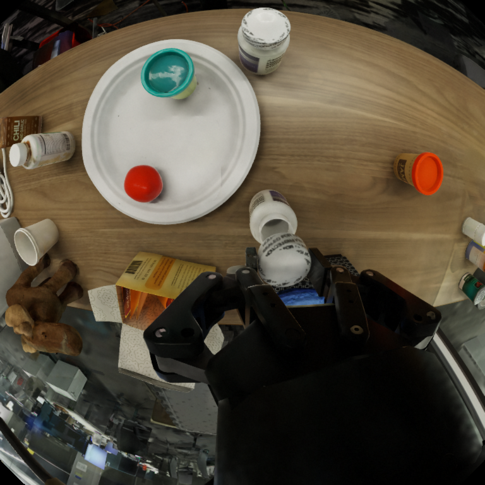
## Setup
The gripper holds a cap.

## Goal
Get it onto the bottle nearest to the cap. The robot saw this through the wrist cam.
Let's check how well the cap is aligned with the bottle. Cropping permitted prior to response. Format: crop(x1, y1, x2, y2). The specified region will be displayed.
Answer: crop(220, 210, 320, 310)
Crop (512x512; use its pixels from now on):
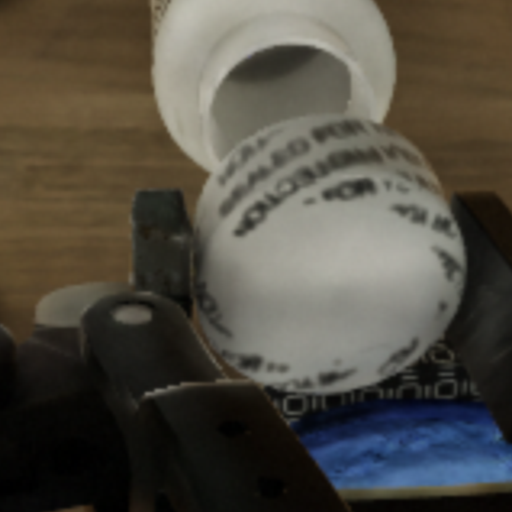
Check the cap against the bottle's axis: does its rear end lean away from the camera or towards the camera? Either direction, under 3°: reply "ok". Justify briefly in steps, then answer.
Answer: If it were straight, the cap would be seen about 29° from end-on
It's seen about 37° from end-on
Its rear end leans 37 - 29 = 8° away from the camera, so its leading end points towards the camera
=> Away
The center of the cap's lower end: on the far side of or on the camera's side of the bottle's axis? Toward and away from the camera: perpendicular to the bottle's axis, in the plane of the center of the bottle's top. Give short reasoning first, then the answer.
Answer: Leading end at [319, 220], bottle at [289, 122]
Gap along the axis ≈ 29.9 mm
Pushed straight on, it lands at [294, 138]
Its miss has a component of 17.1 px away from the camera
Scale that way ≈ 5.33 px/mm
Offset = 17.1 / 5.33 = 3.2 mm
=> Far side
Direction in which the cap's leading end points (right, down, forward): [-0.01, -0.54, 0.84]
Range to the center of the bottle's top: 19.6 cm
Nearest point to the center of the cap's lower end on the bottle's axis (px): [313, 202]
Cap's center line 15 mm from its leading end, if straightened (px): [334, 272]
